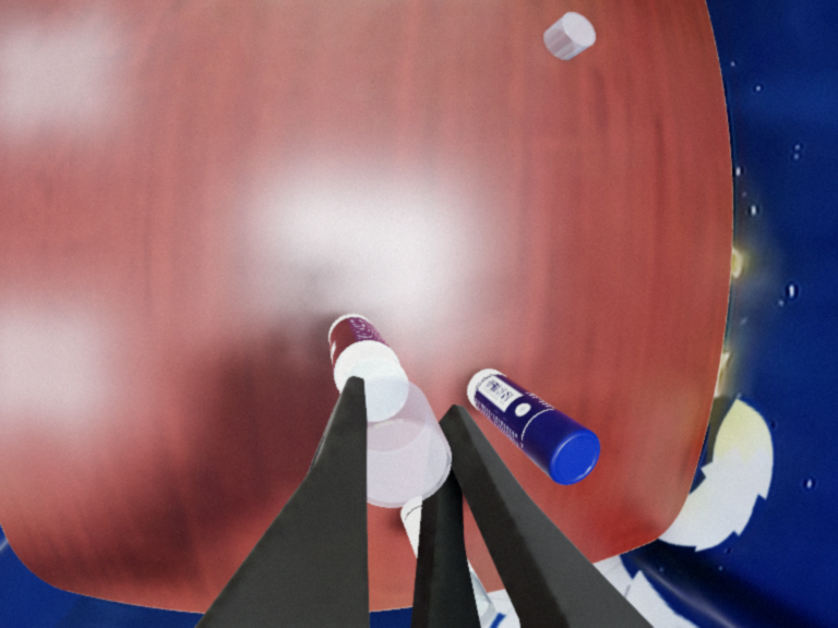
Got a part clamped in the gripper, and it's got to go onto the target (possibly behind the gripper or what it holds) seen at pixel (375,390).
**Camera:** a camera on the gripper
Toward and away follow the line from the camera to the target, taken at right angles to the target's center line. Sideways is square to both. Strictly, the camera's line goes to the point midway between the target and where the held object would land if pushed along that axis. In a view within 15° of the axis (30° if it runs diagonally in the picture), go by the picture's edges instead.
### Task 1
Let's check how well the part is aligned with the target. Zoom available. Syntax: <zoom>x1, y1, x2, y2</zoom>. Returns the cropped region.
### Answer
<zoom>290, 330, 450, 490</zoom>
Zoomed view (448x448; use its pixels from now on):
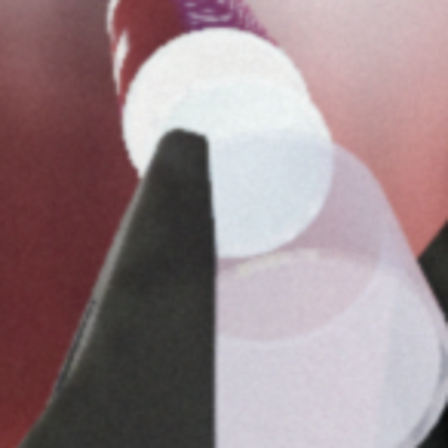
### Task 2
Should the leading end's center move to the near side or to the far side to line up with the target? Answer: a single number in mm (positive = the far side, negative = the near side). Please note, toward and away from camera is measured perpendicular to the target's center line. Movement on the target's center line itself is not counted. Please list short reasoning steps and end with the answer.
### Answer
Leading end at [268, 244], target at [238, 168]
Gap along the axis ≈ 19.0 mm
Pushed straight on, it lands at [241, 181]
Its miss has a component of 13.3 px to the far side
Scale that way ≈ 8.2 px/mm
Offset = 13.3 / 8.2 = 1.6 mm
So: -1.6
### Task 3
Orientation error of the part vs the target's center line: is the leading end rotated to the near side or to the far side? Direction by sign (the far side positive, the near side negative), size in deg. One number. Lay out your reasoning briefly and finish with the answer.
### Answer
If it were straight, the part would be seen about 24° from end-on
It's seen about 29° from end-on
Its back end leans 29 - 24 = 5° to the far side, so its leading end points to the near side
So: -5
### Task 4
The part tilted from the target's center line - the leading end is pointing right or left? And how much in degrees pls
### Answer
Right, 5 degrees
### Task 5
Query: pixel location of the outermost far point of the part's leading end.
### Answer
[312, 339]
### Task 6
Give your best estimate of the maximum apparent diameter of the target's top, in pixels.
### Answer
196 px
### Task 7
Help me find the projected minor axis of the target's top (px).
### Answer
182 px
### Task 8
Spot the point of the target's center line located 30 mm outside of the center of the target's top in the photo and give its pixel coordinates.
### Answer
[285, 273]
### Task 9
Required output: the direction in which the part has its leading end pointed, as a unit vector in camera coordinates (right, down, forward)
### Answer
[-0.19, -0.25, 0.95]
